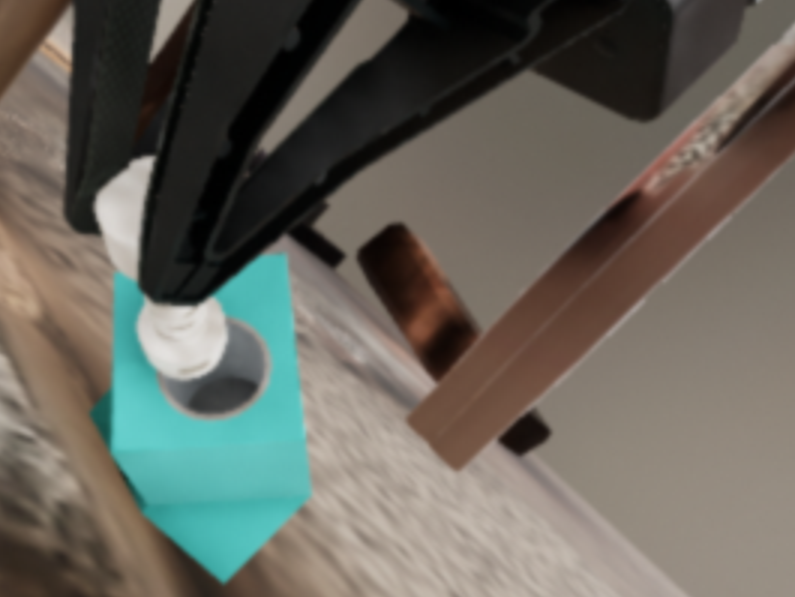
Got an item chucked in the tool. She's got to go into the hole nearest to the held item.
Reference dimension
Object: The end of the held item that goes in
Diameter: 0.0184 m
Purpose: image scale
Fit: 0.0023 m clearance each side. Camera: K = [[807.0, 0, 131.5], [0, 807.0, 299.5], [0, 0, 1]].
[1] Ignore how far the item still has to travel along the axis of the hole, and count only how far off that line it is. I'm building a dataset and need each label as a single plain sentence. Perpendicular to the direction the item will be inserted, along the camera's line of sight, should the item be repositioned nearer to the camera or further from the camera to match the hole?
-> It should be repositioned nearer to the camera.
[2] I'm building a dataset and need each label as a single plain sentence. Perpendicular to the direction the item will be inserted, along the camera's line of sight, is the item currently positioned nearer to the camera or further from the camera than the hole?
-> It is positioned further from the camera.
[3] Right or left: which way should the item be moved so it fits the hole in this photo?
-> right
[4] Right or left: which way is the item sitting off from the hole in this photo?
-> left
